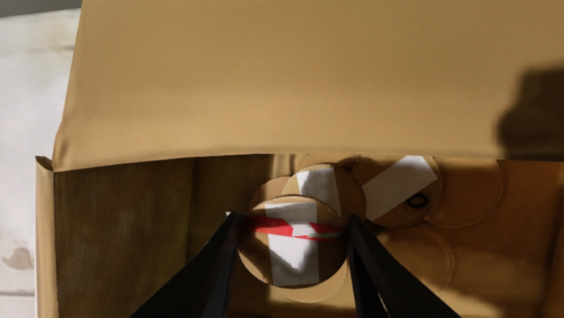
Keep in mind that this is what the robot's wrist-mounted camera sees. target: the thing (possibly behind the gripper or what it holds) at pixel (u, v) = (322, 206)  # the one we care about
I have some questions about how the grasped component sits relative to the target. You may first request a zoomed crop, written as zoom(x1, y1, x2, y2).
zoom(180, 68, 430, 318)
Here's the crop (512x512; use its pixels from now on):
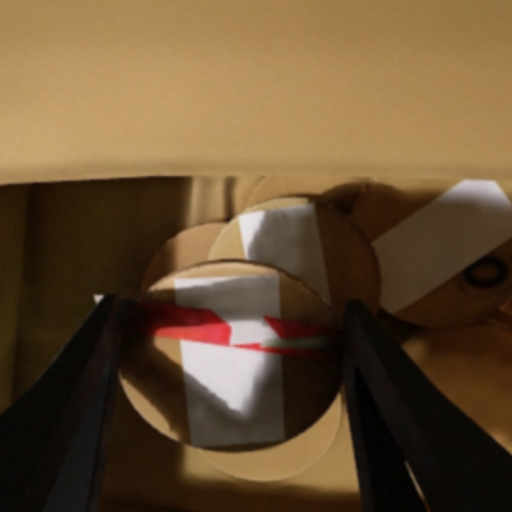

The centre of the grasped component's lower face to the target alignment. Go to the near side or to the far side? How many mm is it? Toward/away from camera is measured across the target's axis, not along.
Near side, 8.0 mm

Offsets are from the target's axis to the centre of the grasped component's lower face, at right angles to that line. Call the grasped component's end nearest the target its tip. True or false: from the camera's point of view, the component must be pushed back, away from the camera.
False

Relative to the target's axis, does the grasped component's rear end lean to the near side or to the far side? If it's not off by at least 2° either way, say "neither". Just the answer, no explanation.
Far side

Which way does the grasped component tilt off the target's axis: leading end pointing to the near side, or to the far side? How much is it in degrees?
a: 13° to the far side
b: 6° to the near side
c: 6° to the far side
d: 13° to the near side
d

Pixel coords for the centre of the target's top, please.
[291, 284]

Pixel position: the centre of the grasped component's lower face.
[231, 360]

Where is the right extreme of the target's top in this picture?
[382, 291]

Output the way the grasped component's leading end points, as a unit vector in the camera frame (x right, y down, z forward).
[0.03, -0.34, 0.94]

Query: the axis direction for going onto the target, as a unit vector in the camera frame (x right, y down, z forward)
[0.13, -0.11, 0.99]

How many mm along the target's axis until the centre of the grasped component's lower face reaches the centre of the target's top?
41.1 mm

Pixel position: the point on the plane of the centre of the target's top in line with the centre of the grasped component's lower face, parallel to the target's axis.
[241, 304]

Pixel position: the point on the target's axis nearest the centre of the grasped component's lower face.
[296, 334]

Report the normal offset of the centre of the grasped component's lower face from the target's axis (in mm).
17.5 mm
